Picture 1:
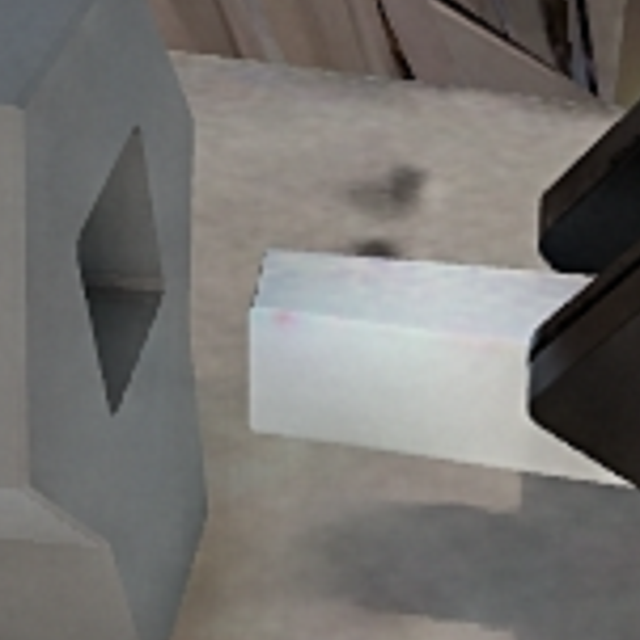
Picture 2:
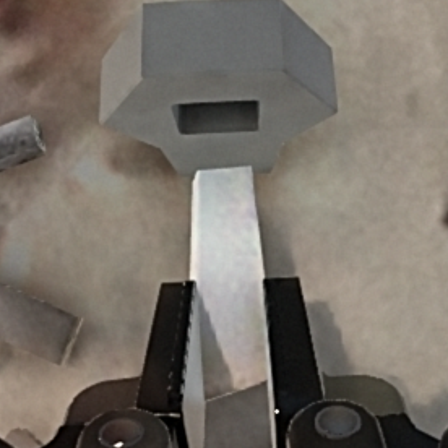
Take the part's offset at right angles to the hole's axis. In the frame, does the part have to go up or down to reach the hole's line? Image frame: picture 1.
It has to go up in the frame.
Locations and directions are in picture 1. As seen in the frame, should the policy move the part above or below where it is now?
Above
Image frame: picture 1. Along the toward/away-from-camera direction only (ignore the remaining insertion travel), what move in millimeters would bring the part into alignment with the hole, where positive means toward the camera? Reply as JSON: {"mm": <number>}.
{"mm": 3.7}
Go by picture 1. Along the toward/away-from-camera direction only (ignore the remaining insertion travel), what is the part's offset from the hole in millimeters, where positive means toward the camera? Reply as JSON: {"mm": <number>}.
{"mm": -3.7}
